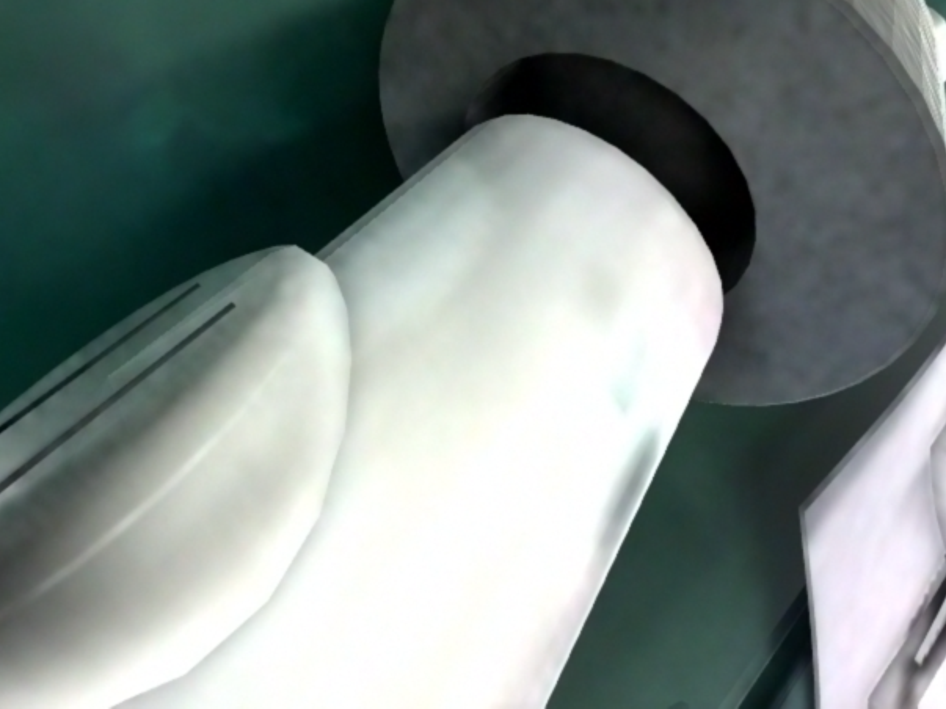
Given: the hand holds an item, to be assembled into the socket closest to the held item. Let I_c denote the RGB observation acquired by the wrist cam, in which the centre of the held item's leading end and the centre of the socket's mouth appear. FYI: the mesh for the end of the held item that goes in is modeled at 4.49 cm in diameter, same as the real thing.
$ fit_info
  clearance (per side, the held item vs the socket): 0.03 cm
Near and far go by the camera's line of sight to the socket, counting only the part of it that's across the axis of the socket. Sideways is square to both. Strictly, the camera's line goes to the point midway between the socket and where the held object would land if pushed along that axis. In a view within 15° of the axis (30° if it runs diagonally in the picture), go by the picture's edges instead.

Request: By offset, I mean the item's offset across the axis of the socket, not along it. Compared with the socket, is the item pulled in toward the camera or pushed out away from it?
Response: Pushed out
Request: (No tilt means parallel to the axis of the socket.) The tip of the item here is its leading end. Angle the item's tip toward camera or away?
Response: away
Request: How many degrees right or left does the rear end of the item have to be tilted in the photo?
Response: 3° right.
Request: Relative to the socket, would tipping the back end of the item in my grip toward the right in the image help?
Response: Yes
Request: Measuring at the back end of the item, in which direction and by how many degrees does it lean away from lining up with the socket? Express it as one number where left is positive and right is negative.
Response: +3°
